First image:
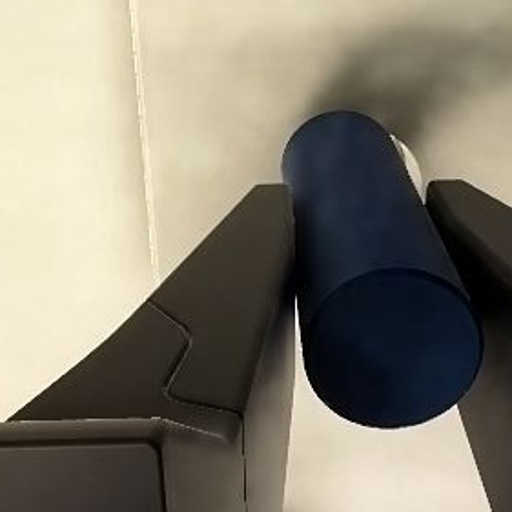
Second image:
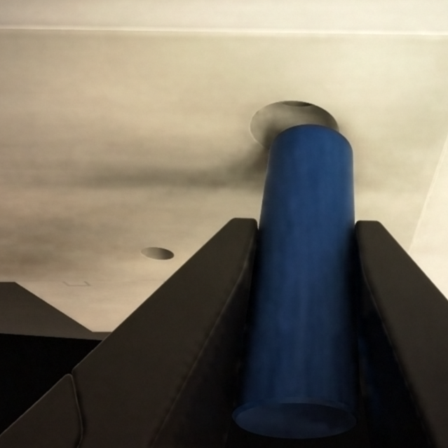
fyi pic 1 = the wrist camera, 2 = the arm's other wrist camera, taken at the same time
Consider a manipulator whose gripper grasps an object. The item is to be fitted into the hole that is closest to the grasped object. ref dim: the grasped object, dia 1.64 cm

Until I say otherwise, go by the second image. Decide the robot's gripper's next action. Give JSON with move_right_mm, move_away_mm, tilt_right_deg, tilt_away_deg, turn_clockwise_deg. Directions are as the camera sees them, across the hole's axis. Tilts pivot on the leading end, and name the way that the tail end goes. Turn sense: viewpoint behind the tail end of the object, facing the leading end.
{"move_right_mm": -3.5, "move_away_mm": -3.6, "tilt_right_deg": 1, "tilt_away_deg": 10, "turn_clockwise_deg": 0}
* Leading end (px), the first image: x=339, y=165
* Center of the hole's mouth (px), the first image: x=362, y=187
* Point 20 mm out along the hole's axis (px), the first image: x=379, y=220
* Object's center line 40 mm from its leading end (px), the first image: x=380, y=304
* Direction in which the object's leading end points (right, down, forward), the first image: [-0.02, -0.29, 0.96]
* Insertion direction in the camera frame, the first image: [0.00, -0.12, 0.99]
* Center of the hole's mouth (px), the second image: x=294, y=130
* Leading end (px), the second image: x=311, y=153
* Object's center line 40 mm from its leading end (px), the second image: x=300, y=353
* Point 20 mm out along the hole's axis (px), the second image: x=289, y=222
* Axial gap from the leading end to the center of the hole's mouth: 2.7 mm
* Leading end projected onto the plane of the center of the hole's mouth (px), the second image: x=311, y=142
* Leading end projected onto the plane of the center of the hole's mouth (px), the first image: x=338, y=162
